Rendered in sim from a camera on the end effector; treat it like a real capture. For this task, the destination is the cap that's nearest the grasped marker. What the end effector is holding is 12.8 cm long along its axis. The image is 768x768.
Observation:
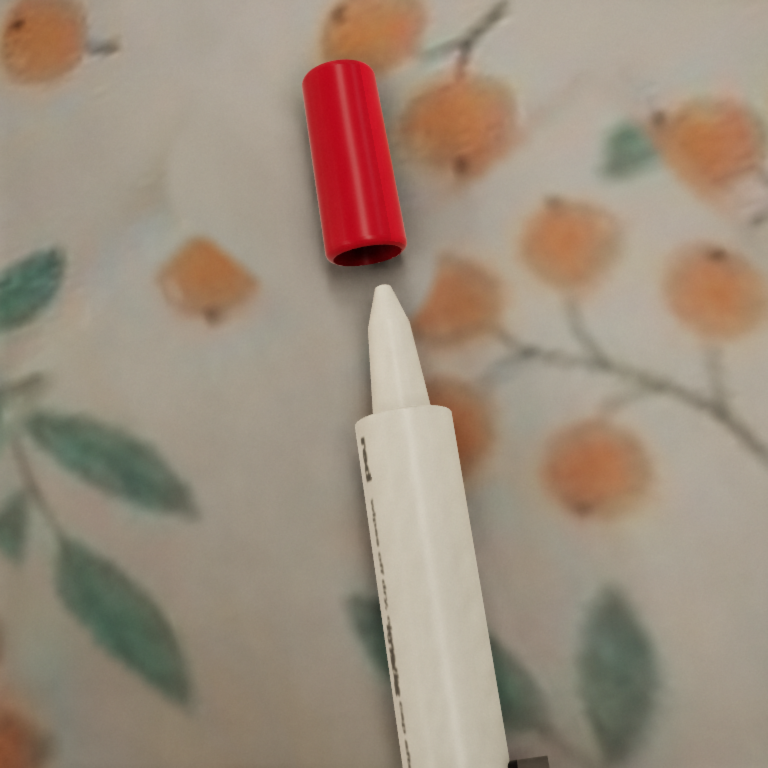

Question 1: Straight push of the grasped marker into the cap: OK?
Not yet. Swing the grasped marker's rear end 8 degrees away from the viewer, pivoting on its leading end. Move the grasped marker 4 mm away from the viewer. Then guide it straight in.
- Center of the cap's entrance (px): [367, 255]
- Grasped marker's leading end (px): [382, 286]
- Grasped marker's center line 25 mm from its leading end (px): [402, 412]
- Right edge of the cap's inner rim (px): [401, 249]
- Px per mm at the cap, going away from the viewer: 1.3
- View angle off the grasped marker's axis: 69 degrees
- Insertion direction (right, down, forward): [-0.16, -0.98, 0.12]
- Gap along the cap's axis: 8 mm
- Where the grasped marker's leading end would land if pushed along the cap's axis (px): [376, 248]
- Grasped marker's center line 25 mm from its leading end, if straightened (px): [404, 415]
